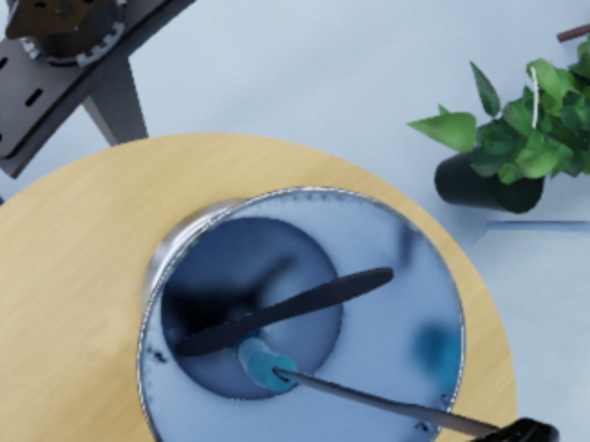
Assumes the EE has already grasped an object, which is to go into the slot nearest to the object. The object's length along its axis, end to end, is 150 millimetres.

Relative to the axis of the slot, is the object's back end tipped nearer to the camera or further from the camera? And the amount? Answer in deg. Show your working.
If it were straight, the object would be seen about 31° from end-on
It's seen about 32° from end-on
Its back end leans 32 - 31 = 1° further from the camera, so its leading end points nearer to the camera
Answer: further, 1 degree

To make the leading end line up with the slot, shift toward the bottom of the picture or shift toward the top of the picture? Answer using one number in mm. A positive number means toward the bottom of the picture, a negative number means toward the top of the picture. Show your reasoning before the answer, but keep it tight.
Leading end at (278, 371), slot at (281, 374)
Gap along the axis ≈ 0.7 mm
Pushed straight in, it lands at (278, 371)
Its miss has a component of 1.5 px toward the top of the picture
Scale that way ≈ 1.83 px/mm
Offset = 1.5 / 1.83 = 0.8 mm
Answer: 0.8

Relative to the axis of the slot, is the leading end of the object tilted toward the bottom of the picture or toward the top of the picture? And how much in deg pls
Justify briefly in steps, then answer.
Leading end at (278, 371)
50 mm back along its center line: (334, 389)
If it were straight, that would be at (333, 390)
The difference has a component of 2.1 px toward the top of the picture
At about 2.22 px/mm, that's 2.1 / 2.22 = 0.9 mm
Its back end leans asin(0.9 / 50) = 1° that way, so its leading end points toward the bottom of the picture
Answer: down, 1 degree
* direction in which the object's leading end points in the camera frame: [-0.56, -0.09, 0.82]
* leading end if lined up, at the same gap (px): (282, 374)
